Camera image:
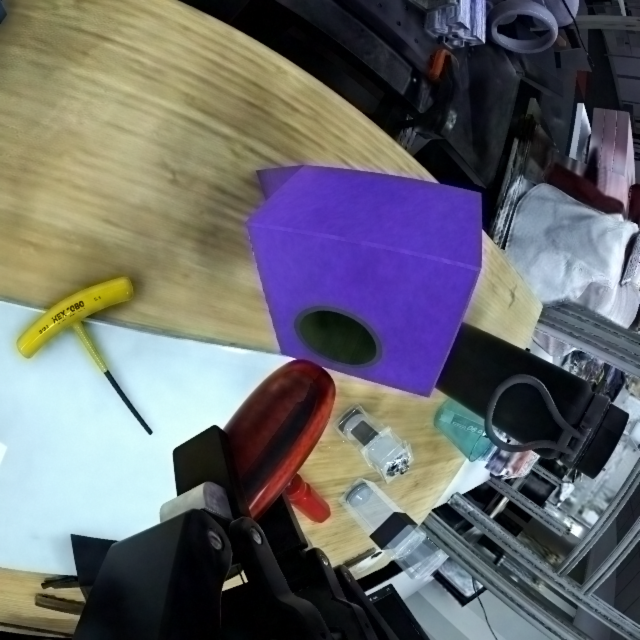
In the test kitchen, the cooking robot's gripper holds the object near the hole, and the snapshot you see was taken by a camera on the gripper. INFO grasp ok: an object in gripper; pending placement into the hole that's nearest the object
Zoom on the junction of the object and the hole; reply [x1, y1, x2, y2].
[150, 250, 440, 540]
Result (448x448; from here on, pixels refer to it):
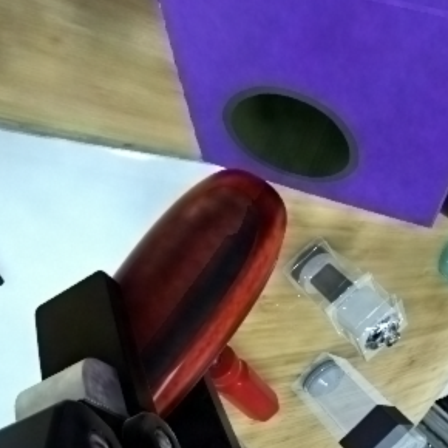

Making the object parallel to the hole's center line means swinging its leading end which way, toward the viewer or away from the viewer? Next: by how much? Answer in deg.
Away, 3°

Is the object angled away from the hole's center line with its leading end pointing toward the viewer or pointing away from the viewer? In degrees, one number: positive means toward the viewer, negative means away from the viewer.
3

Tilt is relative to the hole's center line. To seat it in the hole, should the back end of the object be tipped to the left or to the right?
right

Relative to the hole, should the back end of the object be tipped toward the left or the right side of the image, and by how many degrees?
Toward the right side, 9 degrees

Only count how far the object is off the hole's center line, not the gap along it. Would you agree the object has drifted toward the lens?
No

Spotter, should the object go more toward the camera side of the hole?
Yes

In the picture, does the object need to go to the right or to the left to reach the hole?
It needs to go to the right.

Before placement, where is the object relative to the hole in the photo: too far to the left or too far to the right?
It's too far to the left.

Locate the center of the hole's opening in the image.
(289,138)

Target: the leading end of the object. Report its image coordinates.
(259,186)

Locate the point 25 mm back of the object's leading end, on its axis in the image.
(208,257)

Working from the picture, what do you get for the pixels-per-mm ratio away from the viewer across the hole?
2.0

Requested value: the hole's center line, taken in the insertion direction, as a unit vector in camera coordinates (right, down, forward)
[0.38, -0.72, 0.58]

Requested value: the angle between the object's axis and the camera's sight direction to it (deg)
66°

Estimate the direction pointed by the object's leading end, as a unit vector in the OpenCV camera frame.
[0.53, -0.67, 0.52]

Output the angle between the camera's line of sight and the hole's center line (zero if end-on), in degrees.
56°

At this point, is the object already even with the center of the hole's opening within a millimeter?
No

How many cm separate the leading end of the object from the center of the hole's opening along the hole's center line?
1.45 cm

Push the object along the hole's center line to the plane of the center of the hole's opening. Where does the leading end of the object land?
(278,146)

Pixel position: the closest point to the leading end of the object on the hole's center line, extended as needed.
(270,179)

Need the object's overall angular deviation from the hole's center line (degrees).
10°
